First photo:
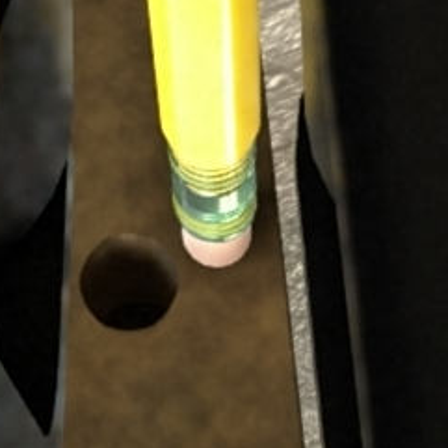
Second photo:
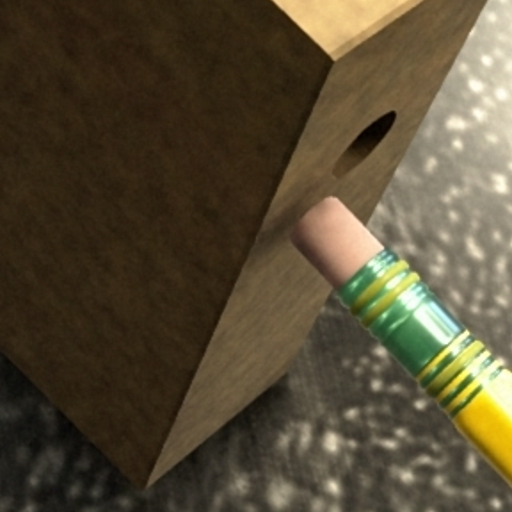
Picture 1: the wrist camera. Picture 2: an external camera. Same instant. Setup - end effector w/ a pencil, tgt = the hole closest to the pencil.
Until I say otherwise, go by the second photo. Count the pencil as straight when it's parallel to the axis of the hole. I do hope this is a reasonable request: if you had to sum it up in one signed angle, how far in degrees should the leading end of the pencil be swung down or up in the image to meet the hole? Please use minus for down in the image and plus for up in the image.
-2°

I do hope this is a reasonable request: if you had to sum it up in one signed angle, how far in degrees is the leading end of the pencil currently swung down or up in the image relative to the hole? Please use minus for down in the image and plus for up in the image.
+2°

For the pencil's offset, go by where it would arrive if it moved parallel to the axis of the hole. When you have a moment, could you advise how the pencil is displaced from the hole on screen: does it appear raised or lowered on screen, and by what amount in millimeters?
Lowered, 8.6 mm

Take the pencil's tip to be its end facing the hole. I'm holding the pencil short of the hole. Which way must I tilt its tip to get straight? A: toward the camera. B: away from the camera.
B

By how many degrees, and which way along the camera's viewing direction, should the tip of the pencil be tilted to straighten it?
4° away from the camera

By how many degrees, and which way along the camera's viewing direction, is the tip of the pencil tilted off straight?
4° toward the camera

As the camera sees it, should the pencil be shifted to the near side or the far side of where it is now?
the far side

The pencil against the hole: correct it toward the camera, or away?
away
